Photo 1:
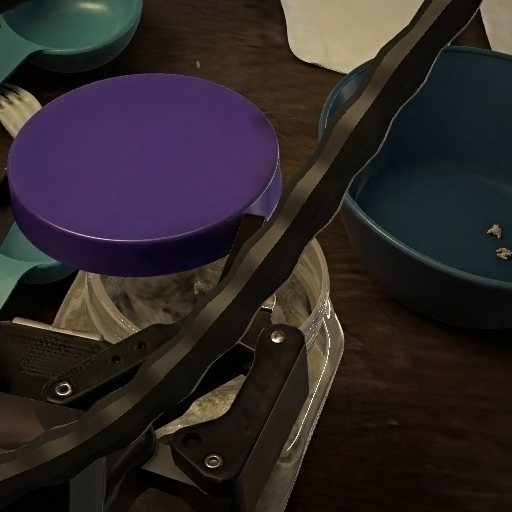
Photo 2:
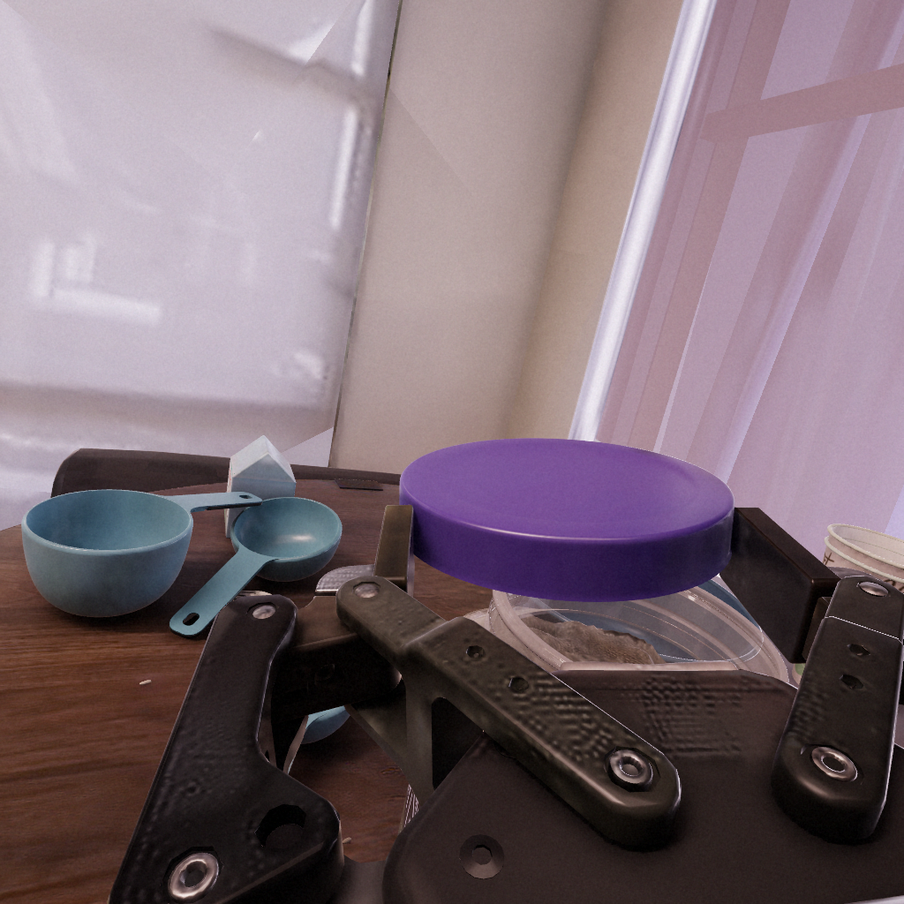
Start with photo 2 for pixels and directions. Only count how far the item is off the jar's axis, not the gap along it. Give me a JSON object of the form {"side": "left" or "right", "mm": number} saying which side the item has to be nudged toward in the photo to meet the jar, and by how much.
{"side": "right", "mm": 29.4}
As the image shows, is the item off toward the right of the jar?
No
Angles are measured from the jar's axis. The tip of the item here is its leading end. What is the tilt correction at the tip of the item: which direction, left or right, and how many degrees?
Left, 11.0°
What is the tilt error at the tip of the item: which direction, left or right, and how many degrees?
Right, 11.0°
